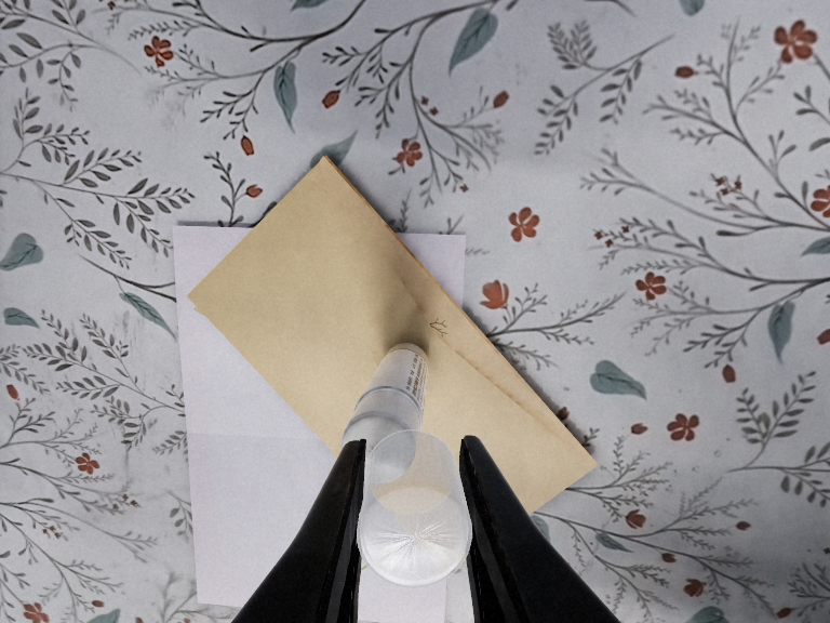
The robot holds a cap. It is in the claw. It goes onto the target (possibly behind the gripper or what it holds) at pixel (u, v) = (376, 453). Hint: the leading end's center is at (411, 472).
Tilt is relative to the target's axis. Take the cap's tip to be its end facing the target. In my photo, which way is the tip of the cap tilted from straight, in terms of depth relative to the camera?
Away from the camera
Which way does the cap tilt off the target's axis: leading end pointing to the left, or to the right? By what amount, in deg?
Left, 6.2°
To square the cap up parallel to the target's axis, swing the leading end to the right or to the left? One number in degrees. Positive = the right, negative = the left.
6.2
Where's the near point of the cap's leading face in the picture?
(422, 430)
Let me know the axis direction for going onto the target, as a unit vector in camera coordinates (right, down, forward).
[0.08, -0.15, 0.99]
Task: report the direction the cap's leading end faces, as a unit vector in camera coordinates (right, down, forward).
[-0.04, -0.13, 0.99]
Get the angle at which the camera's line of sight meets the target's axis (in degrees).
30.8°
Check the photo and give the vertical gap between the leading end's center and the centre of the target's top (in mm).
6.8 mm
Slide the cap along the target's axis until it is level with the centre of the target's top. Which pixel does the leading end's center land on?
(413, 460)
